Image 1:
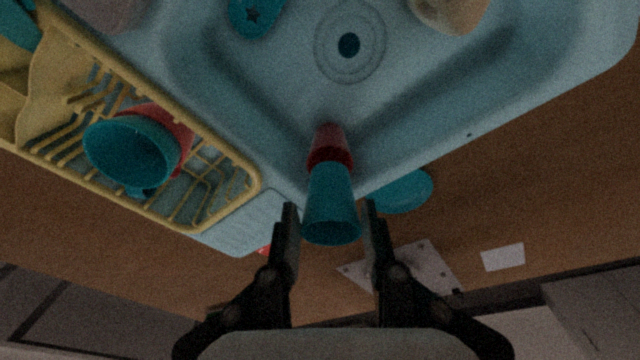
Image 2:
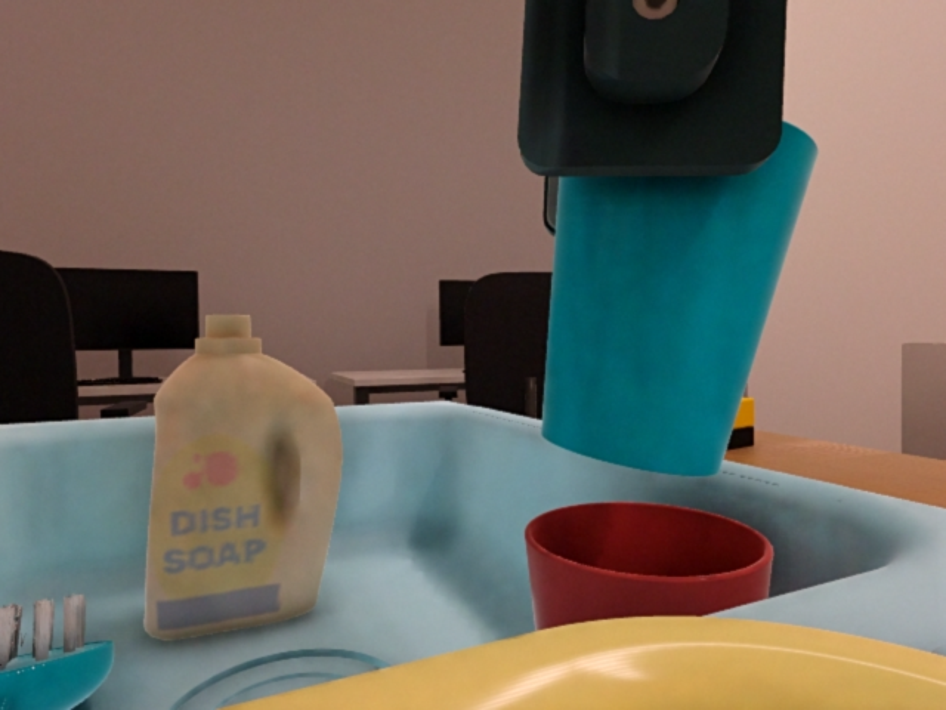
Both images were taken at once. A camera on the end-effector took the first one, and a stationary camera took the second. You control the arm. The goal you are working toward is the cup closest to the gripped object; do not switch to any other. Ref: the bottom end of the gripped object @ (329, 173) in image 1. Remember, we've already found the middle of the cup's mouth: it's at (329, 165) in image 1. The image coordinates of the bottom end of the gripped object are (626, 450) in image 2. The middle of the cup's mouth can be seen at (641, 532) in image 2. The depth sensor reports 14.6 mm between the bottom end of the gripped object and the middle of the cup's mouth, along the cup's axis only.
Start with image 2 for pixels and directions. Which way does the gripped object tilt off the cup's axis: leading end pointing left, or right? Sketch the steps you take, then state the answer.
Leading end at (626, 450)
30 mm back along its center line: (657, 283)
If it were straight, that would be at (625, 281)
The difference has a component of 31.7 px right
At about 5.89 px/mm, that's 31.7 / 5.89 = 5.4 mm
Its rear end leans asin(5.4 / 30) = 10° that way, so its leading end points left
So: Left
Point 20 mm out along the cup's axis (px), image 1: (329, 180)
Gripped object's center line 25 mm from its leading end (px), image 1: (330, 199)
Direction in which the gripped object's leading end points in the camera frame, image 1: [0.01, -0.78, 0.62]
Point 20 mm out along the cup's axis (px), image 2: (641, 420)
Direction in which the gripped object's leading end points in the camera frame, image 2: [-0.16, 0.98, 0.05]
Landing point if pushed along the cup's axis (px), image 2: (627, 531)
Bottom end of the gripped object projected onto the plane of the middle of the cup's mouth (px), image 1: (329, 163)
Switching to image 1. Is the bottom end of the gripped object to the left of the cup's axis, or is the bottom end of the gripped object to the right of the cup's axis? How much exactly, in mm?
Right, 0.1 mm
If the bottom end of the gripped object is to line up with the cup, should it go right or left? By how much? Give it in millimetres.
Left, 0.1 mm
